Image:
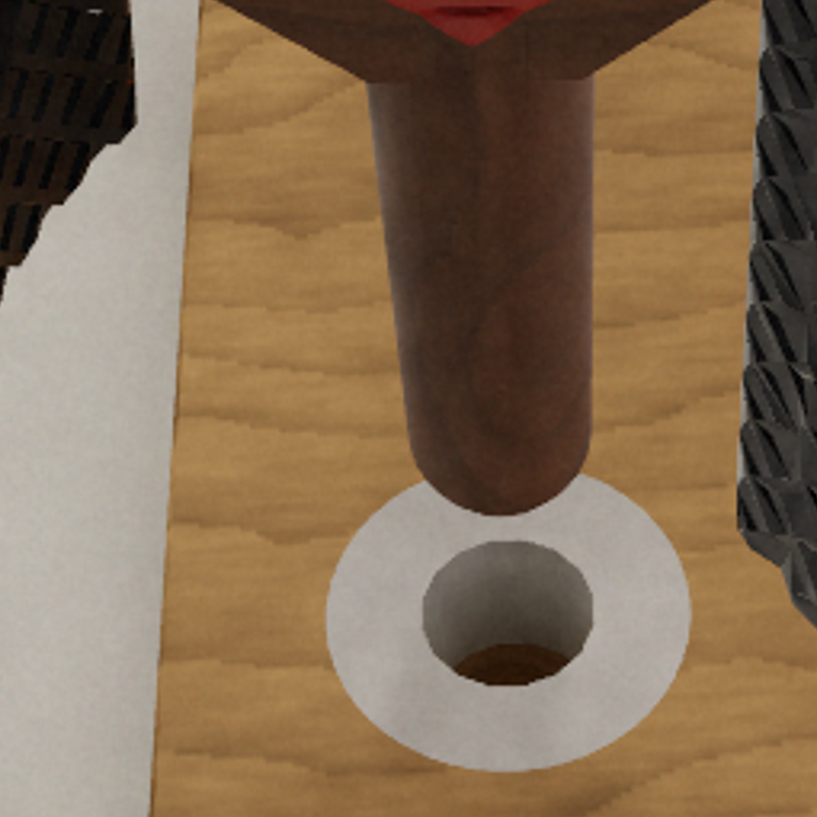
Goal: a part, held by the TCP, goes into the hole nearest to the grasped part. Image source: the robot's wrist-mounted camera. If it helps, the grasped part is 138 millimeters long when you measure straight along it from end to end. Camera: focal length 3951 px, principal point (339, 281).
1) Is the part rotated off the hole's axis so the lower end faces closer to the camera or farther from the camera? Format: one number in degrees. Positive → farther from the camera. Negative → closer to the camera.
15

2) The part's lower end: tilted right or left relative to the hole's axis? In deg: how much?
0°

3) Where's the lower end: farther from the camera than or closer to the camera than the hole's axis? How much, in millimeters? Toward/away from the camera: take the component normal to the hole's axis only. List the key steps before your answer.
Lower end at (501, 450), hole at (507, 612)
Gap along the axis ≈ 22.9 mm
Pushed straight in, it lands at (515, 649)
Its miss has a component of 37.2 px closer to the camera
Scale that way ≈ 12.99 px/mm
Offset = 37.2 / 12.99 = 2.9 mm
Answer: closer, 2.9 mm

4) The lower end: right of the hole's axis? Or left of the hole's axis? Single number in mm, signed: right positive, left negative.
0.3
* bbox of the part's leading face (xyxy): [423, 376, 579, 524]
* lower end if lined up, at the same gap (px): (493, 411)
